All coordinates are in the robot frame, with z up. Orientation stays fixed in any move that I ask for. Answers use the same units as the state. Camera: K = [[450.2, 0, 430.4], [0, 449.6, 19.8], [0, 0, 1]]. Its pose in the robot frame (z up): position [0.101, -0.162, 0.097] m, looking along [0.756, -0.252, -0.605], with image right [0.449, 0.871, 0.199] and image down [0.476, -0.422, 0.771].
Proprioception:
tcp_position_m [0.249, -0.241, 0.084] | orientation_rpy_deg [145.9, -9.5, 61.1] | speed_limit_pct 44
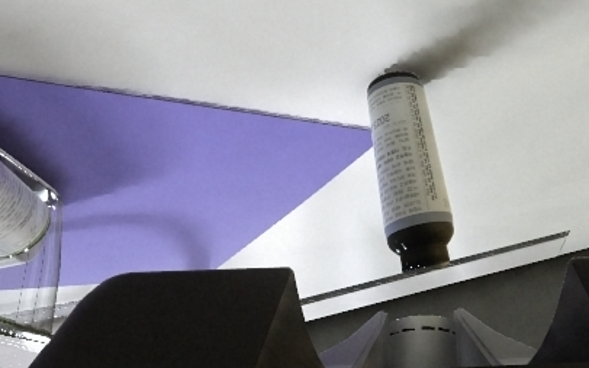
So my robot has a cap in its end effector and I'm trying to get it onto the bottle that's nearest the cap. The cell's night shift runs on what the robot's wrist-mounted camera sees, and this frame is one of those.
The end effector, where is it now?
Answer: [0.249, -0.241, 0.084]
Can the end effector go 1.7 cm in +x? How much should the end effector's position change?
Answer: [0.017, 0.000, 0.000]
